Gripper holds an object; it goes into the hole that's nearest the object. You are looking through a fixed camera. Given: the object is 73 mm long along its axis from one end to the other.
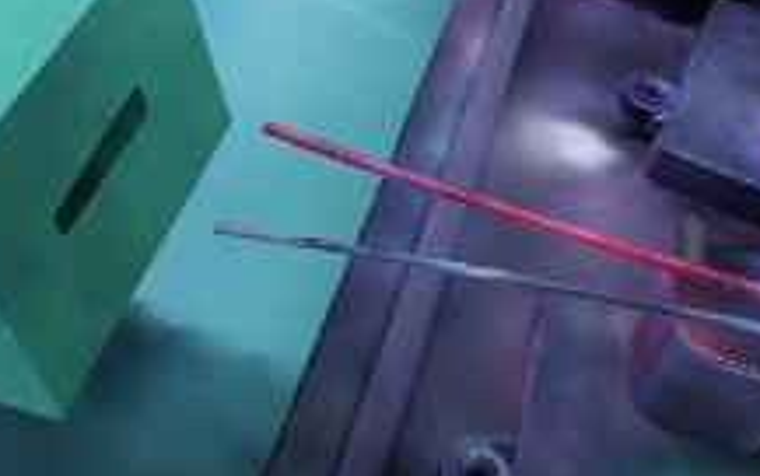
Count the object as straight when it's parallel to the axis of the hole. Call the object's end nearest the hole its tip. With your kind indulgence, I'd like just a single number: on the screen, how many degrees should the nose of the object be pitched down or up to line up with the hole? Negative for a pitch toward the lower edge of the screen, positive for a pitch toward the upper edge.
-6°
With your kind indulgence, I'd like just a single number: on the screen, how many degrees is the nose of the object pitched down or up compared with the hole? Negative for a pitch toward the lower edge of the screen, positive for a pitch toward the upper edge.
+6°
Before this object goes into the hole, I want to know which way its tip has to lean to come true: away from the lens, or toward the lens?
Away from the lens
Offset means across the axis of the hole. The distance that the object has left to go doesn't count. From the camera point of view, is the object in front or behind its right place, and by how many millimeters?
Behind, 6.9 mm
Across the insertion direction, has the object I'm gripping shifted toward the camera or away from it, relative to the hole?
It has shifted away from the camera.
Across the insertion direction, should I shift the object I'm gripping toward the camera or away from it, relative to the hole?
I should shift it toward the camera.
